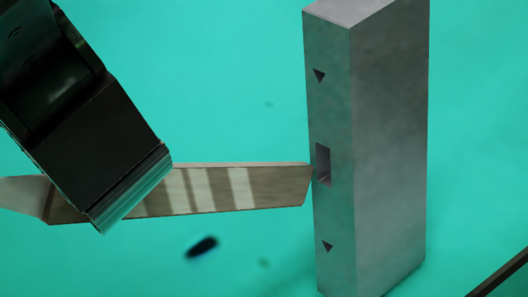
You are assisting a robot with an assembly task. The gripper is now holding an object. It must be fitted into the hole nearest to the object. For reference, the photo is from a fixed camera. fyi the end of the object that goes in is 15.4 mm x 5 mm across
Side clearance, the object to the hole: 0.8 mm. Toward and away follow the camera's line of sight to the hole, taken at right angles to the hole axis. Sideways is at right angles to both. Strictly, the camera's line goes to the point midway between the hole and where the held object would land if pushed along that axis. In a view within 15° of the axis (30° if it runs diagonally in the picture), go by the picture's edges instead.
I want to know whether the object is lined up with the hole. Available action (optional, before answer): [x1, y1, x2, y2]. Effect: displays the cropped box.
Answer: [170, 57, 410, 297]
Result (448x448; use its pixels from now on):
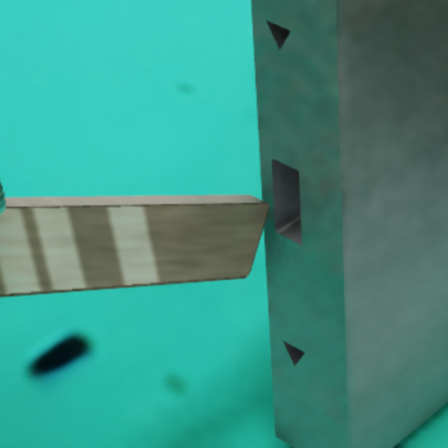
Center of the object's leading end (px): (250, 235)
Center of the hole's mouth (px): (286, 202)
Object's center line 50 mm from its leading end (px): (60, 243)
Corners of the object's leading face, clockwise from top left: (251, 193), (271, 202), (250, 277), (230, 268)
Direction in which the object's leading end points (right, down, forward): [0.67, 0.00, 0.75]
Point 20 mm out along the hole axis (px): (212, 254)
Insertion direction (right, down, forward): [0.69, -0.46, 0.56]
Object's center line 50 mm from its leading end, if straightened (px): (55, 372)
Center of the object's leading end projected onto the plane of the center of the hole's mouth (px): (270, 222)
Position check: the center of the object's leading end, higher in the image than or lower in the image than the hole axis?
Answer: Lower
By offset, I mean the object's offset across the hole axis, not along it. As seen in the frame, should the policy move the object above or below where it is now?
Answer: Above
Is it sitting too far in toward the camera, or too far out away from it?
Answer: Too far out away from it
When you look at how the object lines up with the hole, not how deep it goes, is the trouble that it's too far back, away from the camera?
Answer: Yes
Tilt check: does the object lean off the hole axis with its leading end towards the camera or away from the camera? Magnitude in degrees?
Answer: Away, 20°
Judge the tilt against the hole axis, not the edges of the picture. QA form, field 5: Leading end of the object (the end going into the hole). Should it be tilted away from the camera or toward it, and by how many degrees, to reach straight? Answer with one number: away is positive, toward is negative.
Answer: -20°
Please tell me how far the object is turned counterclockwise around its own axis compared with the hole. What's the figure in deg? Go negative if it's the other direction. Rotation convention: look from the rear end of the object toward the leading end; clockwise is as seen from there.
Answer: +2
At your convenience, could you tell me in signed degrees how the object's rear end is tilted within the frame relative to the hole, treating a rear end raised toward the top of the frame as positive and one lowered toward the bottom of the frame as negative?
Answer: +20°
